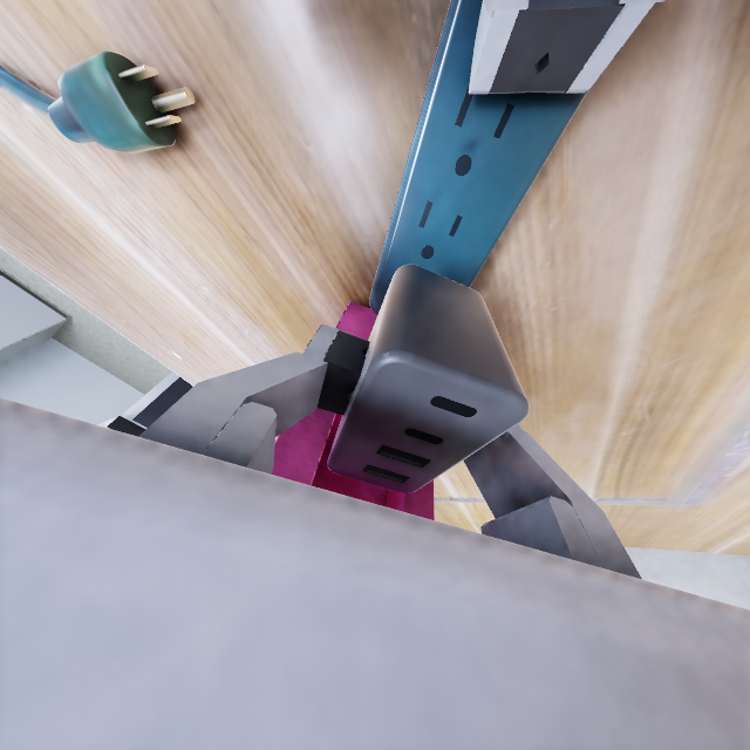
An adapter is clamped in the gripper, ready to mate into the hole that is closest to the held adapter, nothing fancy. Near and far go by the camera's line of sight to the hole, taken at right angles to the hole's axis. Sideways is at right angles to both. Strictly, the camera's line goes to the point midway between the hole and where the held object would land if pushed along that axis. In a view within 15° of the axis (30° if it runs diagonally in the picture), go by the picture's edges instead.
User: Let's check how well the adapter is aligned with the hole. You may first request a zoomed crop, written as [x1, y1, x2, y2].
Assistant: [190, 280, 510, 600]
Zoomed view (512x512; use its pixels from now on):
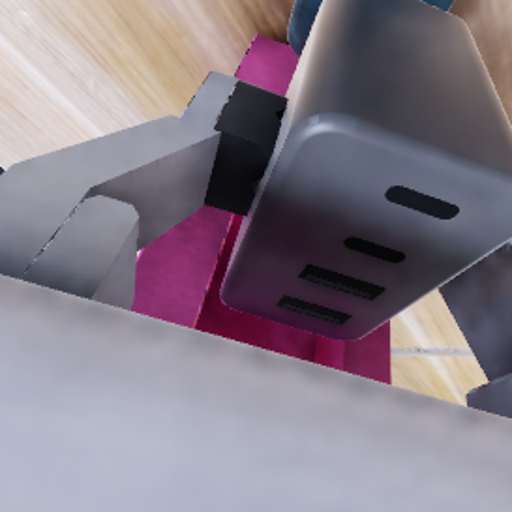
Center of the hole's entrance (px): (287, 255)
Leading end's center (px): (300, 236)
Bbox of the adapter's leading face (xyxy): [221, 157, 353, 345]
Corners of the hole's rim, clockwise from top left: (248, 168), (353, 202), (342, 378), (188, 335)
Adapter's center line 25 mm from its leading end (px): (342, 173)
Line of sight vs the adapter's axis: 35 degrees
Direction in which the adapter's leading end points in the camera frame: [-0.32, 0.65, 0.69]
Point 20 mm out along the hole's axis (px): (312, 213)
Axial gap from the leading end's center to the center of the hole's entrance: 6.9 mm
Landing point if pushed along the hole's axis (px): (292, 249)
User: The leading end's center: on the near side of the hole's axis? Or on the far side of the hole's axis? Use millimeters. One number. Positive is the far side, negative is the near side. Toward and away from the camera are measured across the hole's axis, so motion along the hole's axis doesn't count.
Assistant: 2.3
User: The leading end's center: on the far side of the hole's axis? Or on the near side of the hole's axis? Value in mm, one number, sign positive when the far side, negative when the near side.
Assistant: 2.3
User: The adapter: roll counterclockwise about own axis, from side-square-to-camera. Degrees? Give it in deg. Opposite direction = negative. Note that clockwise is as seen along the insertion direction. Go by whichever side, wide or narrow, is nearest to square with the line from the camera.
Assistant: 20
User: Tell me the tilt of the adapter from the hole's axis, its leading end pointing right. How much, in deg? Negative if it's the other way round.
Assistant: -1
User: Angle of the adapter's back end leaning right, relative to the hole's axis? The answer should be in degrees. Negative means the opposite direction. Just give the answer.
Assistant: 1
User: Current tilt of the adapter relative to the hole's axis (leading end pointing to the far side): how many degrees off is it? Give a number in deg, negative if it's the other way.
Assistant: -1
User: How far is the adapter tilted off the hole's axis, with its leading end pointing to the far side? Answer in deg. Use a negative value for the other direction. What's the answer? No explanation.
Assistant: -1
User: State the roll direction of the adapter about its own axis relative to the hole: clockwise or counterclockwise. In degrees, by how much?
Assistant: 0 degrees
